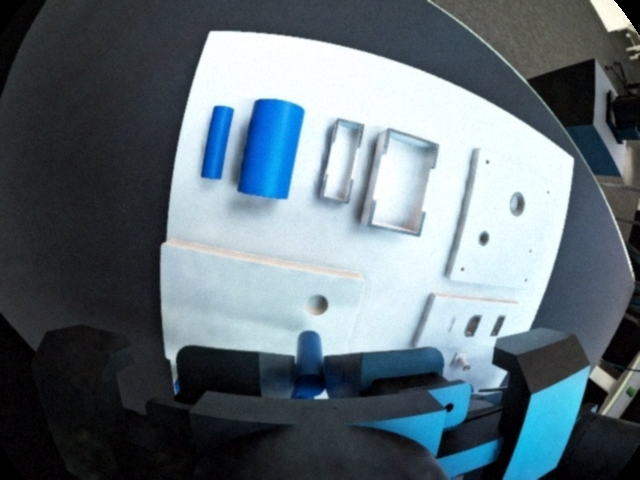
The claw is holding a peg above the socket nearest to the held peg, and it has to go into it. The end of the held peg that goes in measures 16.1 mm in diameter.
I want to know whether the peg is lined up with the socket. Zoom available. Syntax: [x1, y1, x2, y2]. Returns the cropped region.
[220, 240, 370, 390]
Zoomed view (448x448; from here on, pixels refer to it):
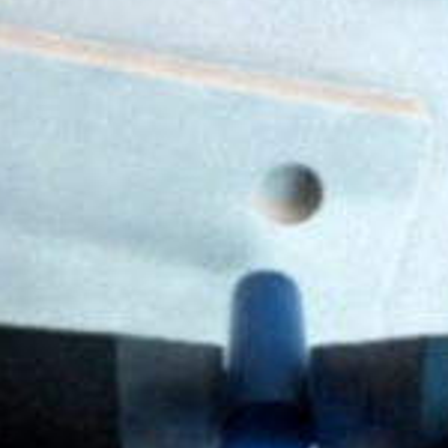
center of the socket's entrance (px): (287, 195)
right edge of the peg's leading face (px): (302, 296)
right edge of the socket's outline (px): (323, 191)
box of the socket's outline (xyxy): [252, 163, 322, 225]
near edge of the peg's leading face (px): (263, 268)
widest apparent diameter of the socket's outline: 70 px
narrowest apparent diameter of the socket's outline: 61 px
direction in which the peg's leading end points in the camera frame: [-0.04, -0.13, 0.99]
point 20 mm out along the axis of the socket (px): (293, 236)
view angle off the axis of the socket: 27°
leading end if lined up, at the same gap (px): (293, 235)
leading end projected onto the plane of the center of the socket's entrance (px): (263, 255)
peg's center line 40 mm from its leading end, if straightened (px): (275, 419)
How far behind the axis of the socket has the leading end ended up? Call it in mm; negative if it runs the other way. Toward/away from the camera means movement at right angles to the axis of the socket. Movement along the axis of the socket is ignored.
+16.3
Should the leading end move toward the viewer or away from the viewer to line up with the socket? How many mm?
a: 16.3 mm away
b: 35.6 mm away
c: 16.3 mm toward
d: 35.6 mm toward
c
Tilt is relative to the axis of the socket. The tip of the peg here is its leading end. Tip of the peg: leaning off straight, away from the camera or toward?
Away
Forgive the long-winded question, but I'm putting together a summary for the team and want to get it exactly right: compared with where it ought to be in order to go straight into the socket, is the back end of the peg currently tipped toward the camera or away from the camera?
Toward
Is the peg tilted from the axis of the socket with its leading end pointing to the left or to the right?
right
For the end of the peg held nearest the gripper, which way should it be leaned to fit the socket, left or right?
right
